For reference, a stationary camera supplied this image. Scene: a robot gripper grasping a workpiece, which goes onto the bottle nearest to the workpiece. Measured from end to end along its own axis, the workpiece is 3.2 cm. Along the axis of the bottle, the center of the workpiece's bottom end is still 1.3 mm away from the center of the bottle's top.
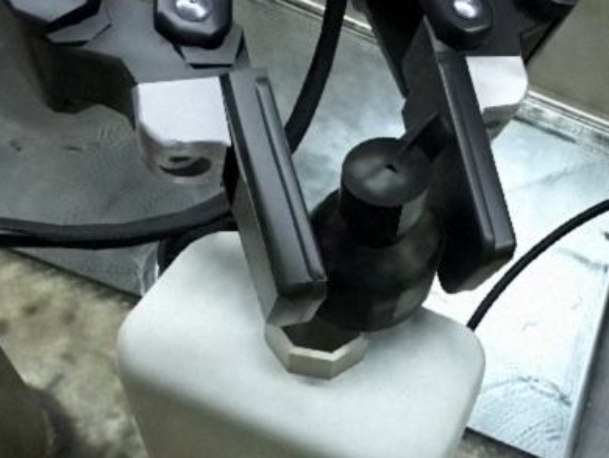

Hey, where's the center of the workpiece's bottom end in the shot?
(367, 275)
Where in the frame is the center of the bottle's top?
(321, 310)
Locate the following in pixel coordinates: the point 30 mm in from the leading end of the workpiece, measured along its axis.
(387, 172)
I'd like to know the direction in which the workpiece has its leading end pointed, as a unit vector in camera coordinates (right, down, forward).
[-0.19, 0.50, 0.84]
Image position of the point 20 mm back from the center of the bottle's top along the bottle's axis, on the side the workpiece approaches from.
(330, 249)
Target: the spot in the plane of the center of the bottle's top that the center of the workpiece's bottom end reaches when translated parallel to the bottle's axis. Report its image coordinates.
(366, 279)
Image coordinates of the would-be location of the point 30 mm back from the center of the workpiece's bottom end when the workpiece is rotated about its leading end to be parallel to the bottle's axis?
(391, 172)
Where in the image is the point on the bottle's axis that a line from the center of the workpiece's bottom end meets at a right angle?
(322, 307)
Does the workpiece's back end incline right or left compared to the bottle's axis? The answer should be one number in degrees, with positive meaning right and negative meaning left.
-1
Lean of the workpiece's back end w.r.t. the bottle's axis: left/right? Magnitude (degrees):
left, 1 deg
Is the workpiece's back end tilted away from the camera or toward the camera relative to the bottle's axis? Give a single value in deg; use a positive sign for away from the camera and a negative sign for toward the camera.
0
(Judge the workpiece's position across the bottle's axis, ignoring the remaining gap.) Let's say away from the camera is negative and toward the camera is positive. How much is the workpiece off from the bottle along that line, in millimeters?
-8.1 mm
